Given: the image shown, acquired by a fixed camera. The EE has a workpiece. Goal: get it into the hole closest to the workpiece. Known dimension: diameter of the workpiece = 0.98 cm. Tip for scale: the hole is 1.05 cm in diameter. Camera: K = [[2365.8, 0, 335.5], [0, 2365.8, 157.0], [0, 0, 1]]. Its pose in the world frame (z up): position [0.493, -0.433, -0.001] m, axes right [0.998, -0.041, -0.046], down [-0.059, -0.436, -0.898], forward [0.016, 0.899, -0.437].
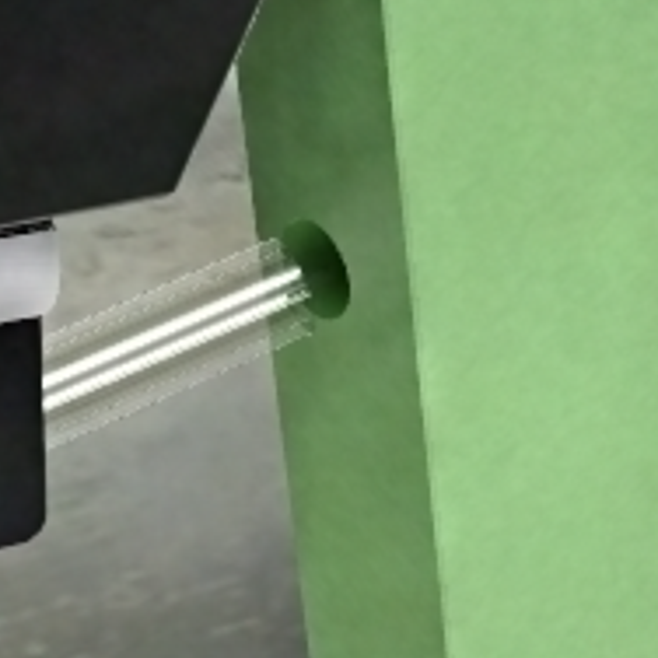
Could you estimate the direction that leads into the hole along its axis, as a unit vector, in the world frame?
[0.79, 0.61, 0.00]
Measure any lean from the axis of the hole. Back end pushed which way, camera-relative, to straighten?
Toward the camera.
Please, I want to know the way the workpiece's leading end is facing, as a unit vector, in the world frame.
[0.91, 0.39, 0.16]
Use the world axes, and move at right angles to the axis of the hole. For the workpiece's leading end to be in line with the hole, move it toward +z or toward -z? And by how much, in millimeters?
+z, 0.5 mm
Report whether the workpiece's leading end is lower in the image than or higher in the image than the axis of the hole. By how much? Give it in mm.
Lower, 0.6 mm
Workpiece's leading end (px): (294, 284)
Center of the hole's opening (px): (314, 269)
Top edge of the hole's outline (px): (293, 219)
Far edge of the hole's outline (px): (288, 281)
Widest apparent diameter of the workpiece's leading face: 102 px
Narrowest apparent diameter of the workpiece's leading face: 26 px
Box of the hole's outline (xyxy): [280, 218, 349, 320]
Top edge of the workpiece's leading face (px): (274, 238)
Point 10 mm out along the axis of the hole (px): (233, 305)
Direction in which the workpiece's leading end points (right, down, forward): [0.88, -0.37, 0.29]
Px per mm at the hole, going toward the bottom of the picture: 10.3
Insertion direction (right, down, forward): [0.77, -0.31, 0.56]
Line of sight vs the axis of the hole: 57 degrees
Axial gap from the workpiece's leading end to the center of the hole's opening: 2.8 mm
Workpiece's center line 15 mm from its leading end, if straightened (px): (169, 340)
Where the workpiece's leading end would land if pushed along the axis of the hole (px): (317, 274)
